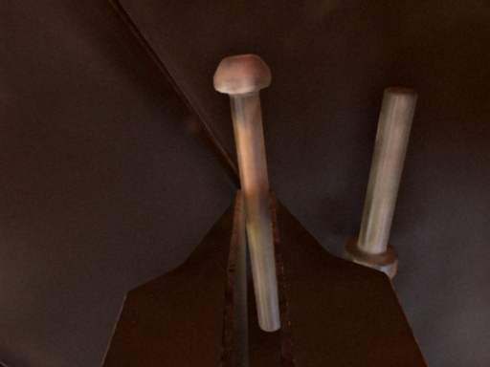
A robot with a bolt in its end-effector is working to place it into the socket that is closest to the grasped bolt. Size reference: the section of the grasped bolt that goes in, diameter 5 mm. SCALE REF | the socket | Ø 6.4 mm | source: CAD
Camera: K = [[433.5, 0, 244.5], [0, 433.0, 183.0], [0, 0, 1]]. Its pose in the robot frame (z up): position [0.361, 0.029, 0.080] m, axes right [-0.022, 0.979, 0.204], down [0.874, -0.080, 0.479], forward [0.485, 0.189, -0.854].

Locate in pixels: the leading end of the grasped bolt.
(271, 324)
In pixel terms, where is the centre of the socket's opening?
(293, 356)
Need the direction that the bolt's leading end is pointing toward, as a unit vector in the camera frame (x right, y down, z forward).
[0.12, 0.92, 0.37]
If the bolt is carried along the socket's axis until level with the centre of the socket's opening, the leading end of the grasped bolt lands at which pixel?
(269, 349)
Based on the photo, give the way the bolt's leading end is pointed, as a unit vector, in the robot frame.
[0.98, 0.11, 0.15]
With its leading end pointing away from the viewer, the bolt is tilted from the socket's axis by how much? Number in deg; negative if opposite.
-6
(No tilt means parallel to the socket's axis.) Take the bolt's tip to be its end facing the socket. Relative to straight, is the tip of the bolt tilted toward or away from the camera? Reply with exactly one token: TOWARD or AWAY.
TOWARD
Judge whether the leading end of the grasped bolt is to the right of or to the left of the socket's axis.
left
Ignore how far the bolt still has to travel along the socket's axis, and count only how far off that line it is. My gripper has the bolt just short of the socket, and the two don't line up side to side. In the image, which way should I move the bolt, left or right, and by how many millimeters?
Right, 5.2 mm
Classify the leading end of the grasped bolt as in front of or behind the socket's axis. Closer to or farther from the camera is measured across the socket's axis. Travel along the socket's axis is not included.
behind
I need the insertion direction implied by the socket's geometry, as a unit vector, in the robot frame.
[1.00, 0.00, 0.00]
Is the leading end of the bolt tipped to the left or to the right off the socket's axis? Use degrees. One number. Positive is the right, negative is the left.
9
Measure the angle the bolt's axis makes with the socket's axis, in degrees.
11 deg
